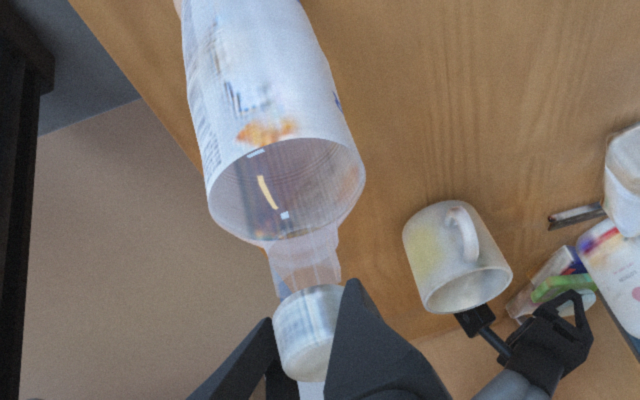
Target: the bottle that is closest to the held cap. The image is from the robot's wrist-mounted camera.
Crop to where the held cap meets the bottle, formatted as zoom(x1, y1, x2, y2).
zoom(230, 210, 420, 400)
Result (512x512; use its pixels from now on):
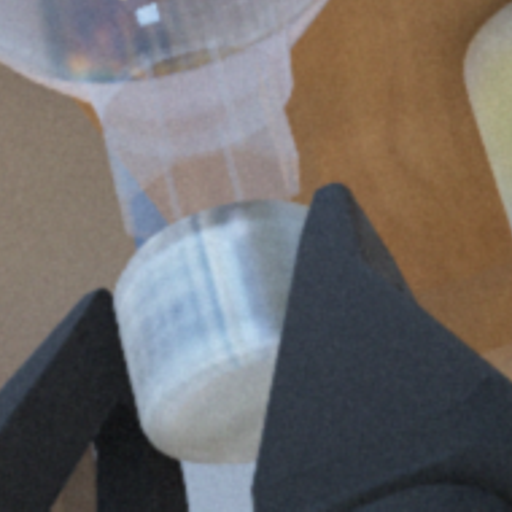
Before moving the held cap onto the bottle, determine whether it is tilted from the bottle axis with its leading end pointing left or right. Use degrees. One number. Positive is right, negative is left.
0.0
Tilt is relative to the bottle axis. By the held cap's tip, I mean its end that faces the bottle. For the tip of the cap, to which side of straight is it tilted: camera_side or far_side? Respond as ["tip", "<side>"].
["tip", "far_side"]
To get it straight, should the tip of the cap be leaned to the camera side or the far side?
Lean it 6.8° to the camera side.
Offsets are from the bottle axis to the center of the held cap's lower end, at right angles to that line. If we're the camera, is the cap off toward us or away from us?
away from us
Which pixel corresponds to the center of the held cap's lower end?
(230, 264)
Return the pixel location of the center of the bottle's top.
(211, 196)
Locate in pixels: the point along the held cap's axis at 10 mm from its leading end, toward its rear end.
(249, 335)
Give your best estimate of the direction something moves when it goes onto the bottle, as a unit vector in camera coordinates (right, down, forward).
[-0.24, -0.78, 0.58]
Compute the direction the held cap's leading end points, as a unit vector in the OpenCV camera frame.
[-0.23, -0.70, 0.67]
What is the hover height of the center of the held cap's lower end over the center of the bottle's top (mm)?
8.7
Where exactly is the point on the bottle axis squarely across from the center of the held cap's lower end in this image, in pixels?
(227, 259)
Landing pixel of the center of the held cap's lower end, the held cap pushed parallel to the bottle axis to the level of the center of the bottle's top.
(214, 202)
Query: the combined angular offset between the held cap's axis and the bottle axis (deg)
6.8
